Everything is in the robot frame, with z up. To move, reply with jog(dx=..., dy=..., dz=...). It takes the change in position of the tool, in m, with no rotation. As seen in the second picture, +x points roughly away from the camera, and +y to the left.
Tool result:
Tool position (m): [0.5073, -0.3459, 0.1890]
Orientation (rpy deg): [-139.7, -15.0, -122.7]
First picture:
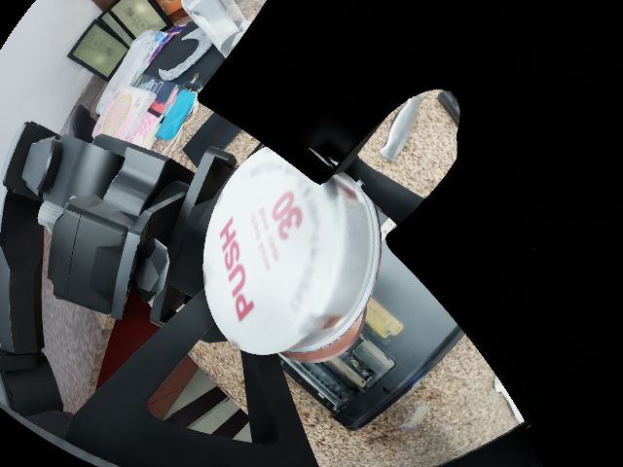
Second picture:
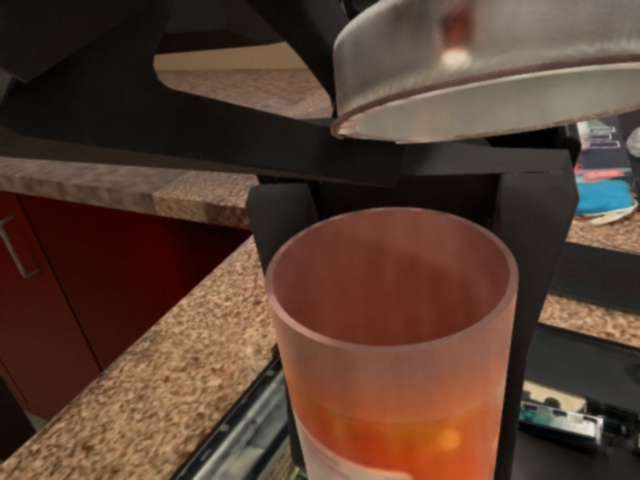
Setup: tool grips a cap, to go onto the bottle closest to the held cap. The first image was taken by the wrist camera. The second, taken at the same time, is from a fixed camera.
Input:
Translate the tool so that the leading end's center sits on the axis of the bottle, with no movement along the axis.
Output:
jog(dx=-0.0027, dy=0.0211, dz=0.0000)
